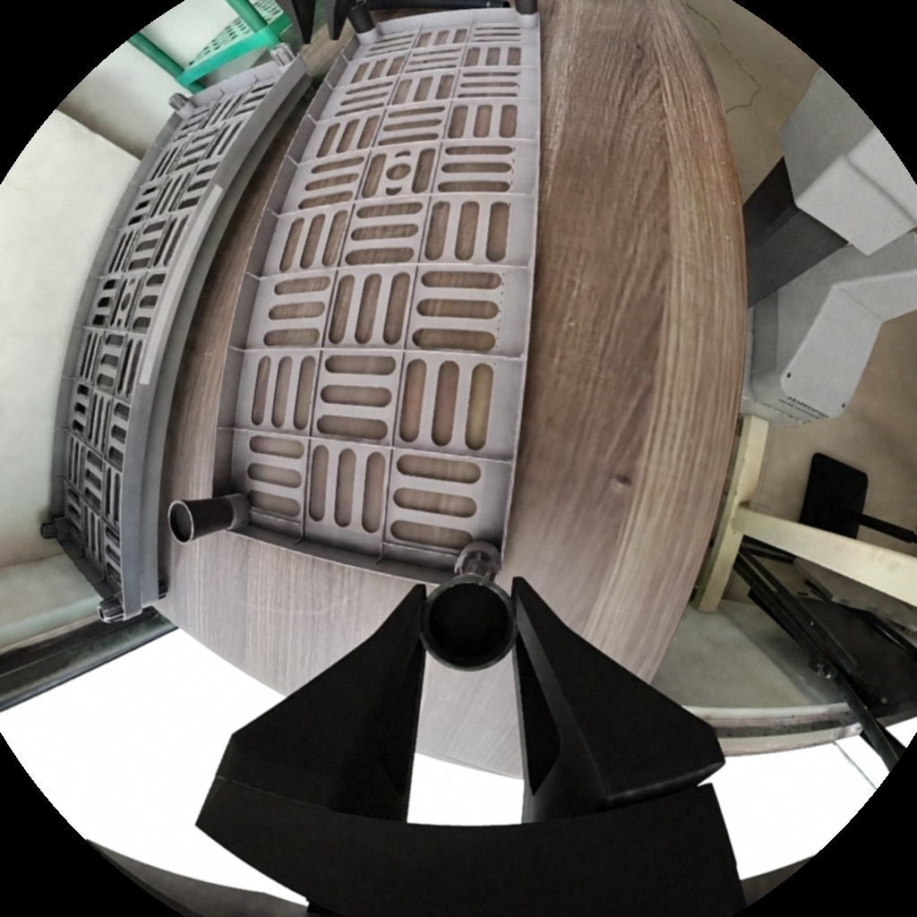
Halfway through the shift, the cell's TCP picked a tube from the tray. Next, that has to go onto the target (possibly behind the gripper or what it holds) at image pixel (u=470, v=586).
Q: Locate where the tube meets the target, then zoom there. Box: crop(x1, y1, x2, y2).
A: crop(340, 520, 550, 730)
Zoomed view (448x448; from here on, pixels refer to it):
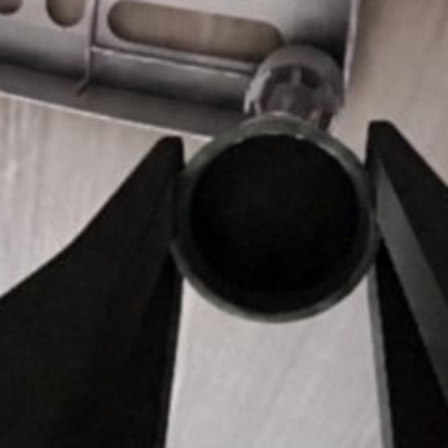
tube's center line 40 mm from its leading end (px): (274,225)
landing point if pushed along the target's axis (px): (297,113)
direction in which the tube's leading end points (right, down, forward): [0.03, 0.22, 0.97]
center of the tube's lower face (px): (275,175)
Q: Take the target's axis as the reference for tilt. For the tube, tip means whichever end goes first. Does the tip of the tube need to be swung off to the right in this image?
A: Yes.
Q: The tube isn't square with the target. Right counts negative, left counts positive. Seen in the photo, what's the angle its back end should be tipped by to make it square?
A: 3°
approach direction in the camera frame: [0.17, -0.03, 0.99]
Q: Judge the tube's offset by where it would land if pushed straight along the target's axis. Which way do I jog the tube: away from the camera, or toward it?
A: away
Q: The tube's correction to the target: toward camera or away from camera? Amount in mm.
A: Away from camera, 8 mm.
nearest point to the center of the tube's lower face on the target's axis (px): (252,208)
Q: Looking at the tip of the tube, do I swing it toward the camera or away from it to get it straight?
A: Toward
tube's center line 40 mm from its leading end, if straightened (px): (231,292)
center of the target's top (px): (279,141)
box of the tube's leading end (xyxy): [212, 113, 338, 235]
